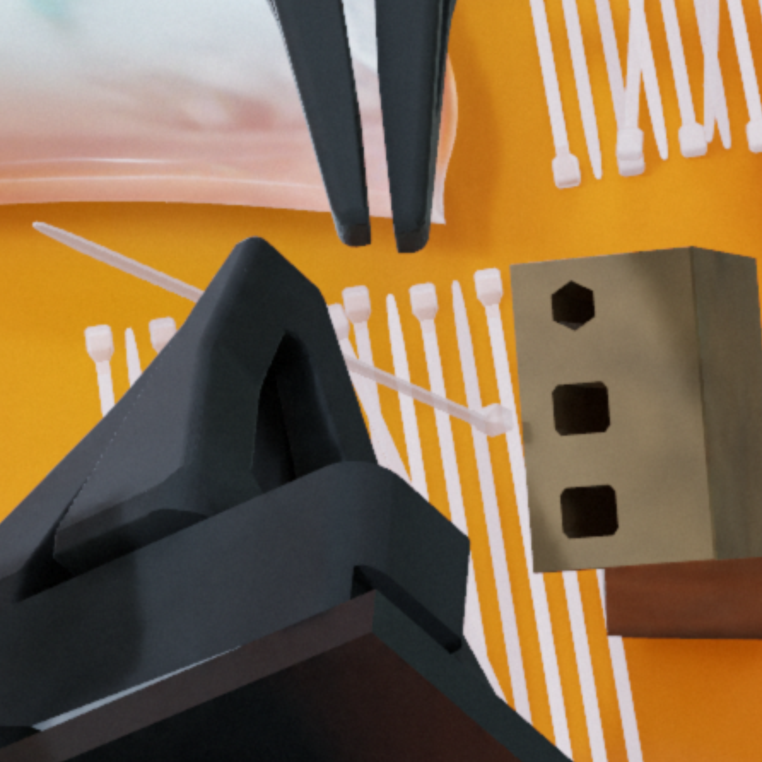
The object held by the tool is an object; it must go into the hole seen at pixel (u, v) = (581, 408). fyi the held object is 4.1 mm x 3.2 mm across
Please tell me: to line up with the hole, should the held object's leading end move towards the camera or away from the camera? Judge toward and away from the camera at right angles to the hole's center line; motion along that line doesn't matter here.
Towards

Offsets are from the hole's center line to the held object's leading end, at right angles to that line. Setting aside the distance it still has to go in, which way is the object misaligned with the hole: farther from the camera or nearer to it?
Farther

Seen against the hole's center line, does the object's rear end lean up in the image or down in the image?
Up

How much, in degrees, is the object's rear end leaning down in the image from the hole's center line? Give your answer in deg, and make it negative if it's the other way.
-14

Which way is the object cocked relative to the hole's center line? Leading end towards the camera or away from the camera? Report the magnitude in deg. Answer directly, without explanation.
20° towards

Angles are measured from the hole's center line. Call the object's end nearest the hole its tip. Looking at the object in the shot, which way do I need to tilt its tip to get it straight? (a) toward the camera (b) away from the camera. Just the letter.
b
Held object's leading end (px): [503, 424]
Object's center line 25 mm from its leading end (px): [394, 375]
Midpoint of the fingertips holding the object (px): [277, 277]
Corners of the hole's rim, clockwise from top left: [551, 385], [606, 380], [610, 431], [555, 436]
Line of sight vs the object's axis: 39°
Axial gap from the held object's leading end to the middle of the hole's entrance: 0.5 cm
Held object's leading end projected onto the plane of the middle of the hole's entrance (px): [513, 424]
